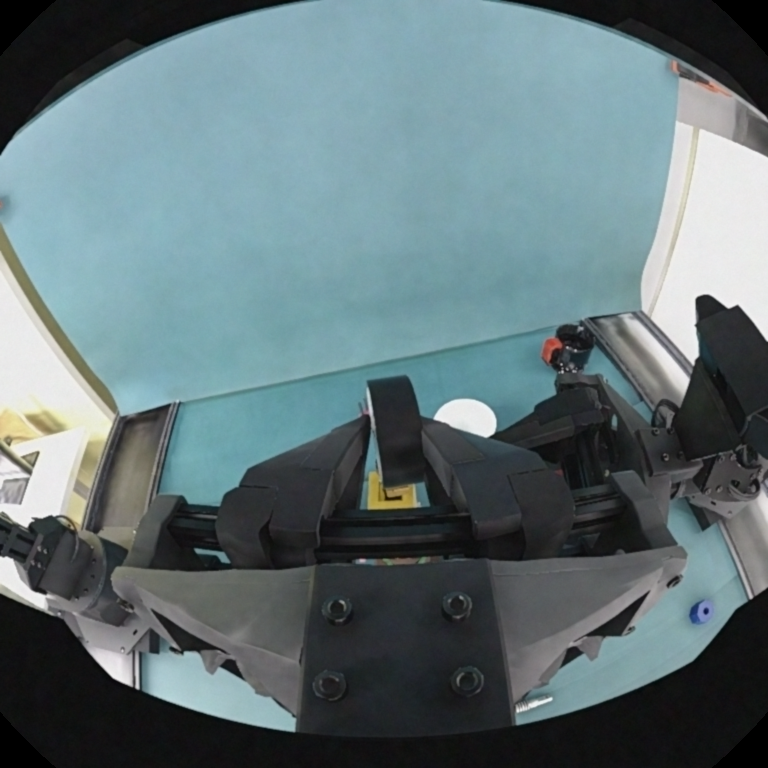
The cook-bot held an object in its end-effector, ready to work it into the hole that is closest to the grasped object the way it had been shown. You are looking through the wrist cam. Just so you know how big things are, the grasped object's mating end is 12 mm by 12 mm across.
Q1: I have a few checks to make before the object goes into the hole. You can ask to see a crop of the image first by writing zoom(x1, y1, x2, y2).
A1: zoom(330, 440, 430, 540)
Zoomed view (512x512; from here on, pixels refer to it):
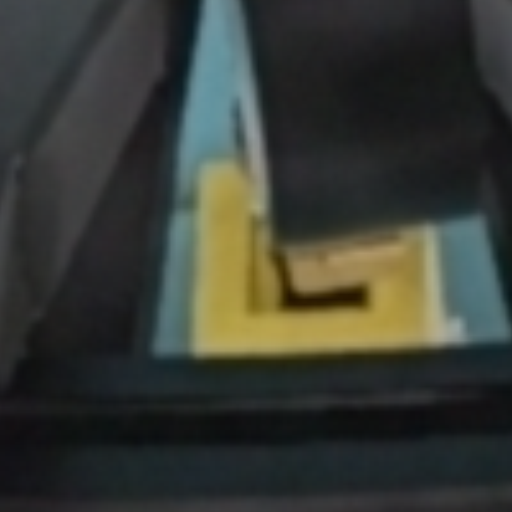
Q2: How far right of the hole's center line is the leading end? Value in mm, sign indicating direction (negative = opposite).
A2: +3
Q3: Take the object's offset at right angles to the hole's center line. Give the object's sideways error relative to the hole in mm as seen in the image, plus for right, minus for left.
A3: +3 mm
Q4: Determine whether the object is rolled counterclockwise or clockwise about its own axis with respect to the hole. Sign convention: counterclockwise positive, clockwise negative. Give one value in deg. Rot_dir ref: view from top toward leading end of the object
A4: +11
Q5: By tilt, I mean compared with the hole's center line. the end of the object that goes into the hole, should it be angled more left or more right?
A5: right
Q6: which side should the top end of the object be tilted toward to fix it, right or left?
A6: left
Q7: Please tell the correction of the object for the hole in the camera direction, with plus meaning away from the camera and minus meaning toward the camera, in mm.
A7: +2 mm
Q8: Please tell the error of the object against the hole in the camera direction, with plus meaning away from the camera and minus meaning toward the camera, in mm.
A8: -2 mm
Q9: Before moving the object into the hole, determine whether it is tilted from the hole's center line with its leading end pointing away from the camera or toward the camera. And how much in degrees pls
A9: Toward, 4 degrees
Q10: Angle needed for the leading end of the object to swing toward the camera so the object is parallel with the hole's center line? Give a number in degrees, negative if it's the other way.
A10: -4
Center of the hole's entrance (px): [311, 257]
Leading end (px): [340, 248]
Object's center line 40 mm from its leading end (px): [330, 30]
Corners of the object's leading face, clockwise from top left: [283, 215], [379, 199], [399, 281], [299, 298]
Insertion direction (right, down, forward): [0.13, 0.68, 0.72]
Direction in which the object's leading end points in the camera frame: [0.05, 0.74, 0.67]
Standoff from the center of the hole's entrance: 5 mm
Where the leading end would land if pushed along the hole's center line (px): [344, 268]
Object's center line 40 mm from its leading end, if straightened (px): [297, 59]
